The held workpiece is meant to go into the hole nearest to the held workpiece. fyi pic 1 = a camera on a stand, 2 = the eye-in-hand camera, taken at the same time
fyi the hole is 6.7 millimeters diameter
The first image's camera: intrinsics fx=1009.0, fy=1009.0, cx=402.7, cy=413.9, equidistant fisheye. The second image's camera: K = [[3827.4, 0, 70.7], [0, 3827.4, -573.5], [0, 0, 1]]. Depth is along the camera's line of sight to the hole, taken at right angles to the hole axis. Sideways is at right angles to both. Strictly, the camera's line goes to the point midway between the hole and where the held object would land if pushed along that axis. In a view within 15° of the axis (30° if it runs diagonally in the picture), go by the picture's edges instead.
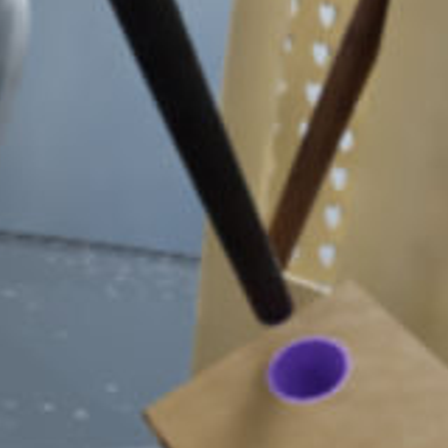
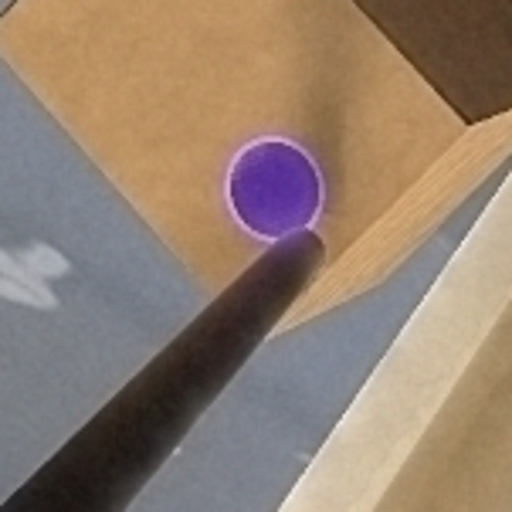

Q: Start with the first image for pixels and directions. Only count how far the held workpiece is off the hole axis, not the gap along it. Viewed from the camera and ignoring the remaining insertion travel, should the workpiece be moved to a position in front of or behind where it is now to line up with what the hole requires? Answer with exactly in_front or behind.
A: in_front
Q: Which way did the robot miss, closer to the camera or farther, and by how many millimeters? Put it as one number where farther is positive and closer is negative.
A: +4.7 mm
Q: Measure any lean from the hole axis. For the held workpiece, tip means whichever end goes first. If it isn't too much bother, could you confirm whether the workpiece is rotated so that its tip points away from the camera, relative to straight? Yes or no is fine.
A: No
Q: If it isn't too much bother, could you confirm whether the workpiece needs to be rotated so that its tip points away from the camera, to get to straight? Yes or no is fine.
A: Yes
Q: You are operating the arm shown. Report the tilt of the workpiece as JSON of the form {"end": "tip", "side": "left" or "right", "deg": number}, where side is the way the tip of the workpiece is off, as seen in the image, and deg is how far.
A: {"end": "tip", "side": "right", "deg": 4}
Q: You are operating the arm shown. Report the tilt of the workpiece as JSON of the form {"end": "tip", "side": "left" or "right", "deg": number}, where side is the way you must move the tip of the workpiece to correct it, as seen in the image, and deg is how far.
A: {"end": "tip", "side": "left", "deg": 4}
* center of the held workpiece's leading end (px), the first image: (277, 316)
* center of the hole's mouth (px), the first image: (308, 368)
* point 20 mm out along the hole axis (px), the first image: (252, 194)
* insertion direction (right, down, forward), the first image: [0.14, 0.60, 0.79]
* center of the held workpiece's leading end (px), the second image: (303, 249)
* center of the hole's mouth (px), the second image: (274, 189)
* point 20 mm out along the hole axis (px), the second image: (172, 229)
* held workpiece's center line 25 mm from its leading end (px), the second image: (217, 342)
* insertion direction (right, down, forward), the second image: [0.39, 0.05, 0.92]
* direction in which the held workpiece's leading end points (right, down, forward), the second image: [0.28, -0.03, 0.96]
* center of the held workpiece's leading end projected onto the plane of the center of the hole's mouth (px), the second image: (315, 244)
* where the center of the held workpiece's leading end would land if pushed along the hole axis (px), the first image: (284, 336)
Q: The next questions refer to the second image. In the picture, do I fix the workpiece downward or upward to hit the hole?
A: Fix it upward in the picture.
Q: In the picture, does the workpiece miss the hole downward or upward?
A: It misses downward in the picture.
